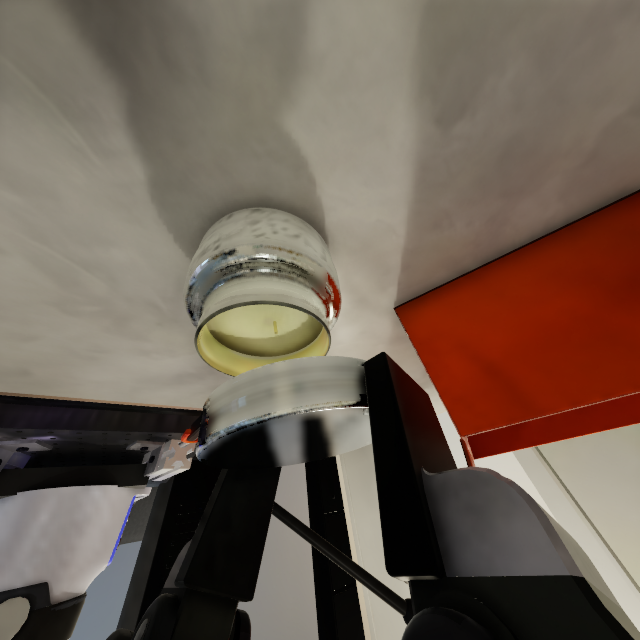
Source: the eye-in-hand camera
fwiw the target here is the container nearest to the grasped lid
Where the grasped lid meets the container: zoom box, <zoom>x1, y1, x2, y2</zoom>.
<zoom>70, 90, 450, 470</zoom>
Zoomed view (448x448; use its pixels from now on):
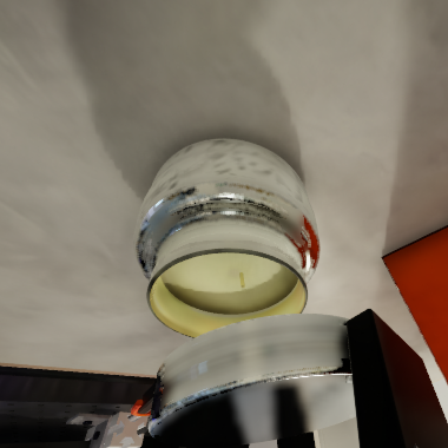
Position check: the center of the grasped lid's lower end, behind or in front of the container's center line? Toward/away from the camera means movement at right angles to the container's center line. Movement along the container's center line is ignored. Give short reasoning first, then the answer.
Leading end at (275, 370), container at (233, 306)
Gap along the axis ≈ 28.0 mm
Pushed straight on, it lands at (268, 296)
Its miss has a component of 8.4 px toward the viewer
Scale that way ≈ 1.55 px/mm
Offset = 8.4 / 1.55 = 5.4 mm
So: In front
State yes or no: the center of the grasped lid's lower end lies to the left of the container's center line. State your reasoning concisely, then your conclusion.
Leading end at (275, 370), container at (233, 306)
Gap along the axis ≈ 28.0 mm
Pushed straight on, it lands at (268, 296)
Its miss has a component of 35.8 px to the right
Scale that way ≈ 2.67 px/mm
Offset = 35.8 / 2.67 = 13.4 mm
So: No
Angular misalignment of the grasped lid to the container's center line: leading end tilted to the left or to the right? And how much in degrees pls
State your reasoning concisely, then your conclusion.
Leading end at (275, 370)
10 mm back along its center line: (279, 407)
If it were straight, that would be at (278, 407)
The difference has a component of 1.1 px to the right
At about 3.64 px/mm, that's 1.1 / 3.64 = 0.3 mm
Its tail end leans asin(0.3 / 10) = 2° that way, so its leading end points to the left
So: 2° left
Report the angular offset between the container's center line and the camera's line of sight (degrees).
55
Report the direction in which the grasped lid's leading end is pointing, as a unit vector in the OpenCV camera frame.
[-0.17, -0.73, 0.66]
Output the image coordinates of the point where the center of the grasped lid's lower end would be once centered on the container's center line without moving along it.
(230, 381)
